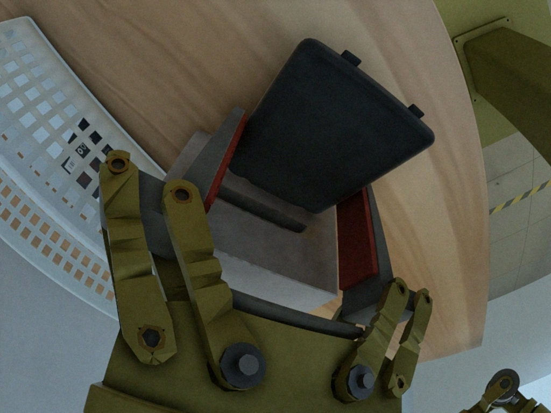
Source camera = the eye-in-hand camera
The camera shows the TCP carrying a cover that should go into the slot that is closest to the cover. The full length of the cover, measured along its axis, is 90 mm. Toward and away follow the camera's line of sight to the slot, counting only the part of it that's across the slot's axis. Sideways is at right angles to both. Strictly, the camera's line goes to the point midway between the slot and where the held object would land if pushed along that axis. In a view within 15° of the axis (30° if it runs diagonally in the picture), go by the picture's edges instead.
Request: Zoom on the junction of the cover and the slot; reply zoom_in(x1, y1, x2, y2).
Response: zoom_in(160, 0, 450, 290)
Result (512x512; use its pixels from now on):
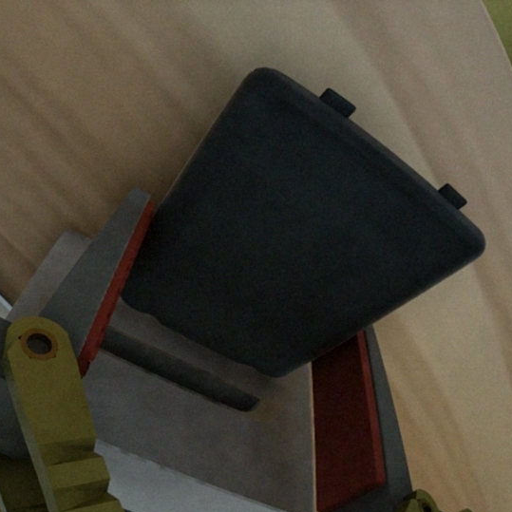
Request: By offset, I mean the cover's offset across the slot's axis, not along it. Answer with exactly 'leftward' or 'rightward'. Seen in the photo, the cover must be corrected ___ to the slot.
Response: leftward
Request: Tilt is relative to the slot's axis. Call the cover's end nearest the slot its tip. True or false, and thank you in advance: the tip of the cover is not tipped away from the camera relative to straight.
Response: False
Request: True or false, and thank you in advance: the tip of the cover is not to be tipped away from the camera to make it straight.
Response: True
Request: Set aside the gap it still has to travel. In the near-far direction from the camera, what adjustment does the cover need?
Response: Move it nearer the camera.
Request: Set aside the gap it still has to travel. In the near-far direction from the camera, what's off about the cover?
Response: It's too far from the camera.
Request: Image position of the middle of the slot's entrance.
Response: (164, 366)
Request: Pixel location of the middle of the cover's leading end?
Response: (199, 338)
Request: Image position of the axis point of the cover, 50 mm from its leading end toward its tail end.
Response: (290, 256)
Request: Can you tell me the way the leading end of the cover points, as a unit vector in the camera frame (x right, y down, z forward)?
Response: [-0.45, 0.36, 0.82]
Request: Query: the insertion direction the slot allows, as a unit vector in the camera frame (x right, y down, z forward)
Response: [-0.48, 0.58, 0.66]
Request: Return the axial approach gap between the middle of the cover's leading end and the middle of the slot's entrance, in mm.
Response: 2 mm
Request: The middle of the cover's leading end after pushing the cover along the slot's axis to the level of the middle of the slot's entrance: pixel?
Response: (197, 342)
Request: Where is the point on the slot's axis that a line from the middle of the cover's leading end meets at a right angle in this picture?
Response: (167, 362)
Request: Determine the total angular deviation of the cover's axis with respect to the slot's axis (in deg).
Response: 15°
